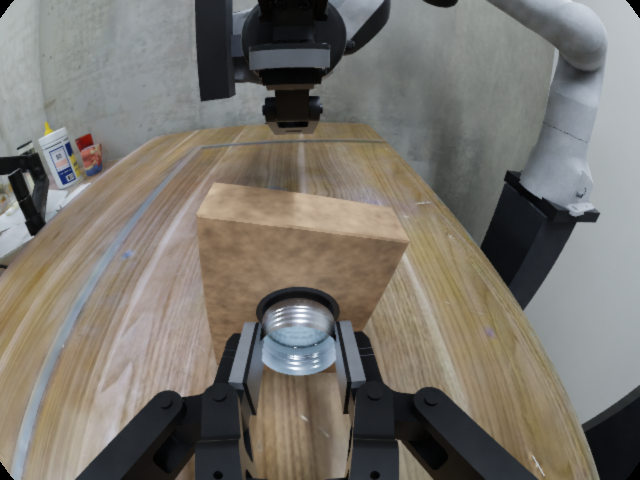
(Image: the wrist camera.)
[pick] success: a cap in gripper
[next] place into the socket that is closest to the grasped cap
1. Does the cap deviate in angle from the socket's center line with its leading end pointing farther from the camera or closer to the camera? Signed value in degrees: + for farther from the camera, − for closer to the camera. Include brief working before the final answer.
Leading end at [298, 324]
10 mm back along its center line: [298, 339]
If it were straight, that would be at [298, 341]
The difference has a component of 1.8 px closer to the camera
At about 1.11 px/mm, that's 1.8 / 1.11 = 1.6 mm
Its rear end leans asin(1.6 / 10) = 9° that way, so its leading end points farther from the camera
So: 9
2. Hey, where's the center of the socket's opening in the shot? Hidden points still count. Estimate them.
[298, 315]
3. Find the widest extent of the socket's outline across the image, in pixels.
73 px
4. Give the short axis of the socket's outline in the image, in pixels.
44 px
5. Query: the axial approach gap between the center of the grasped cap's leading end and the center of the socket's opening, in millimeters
5.5 mm
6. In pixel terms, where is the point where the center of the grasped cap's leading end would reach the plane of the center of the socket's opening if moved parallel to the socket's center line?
[297, 315]
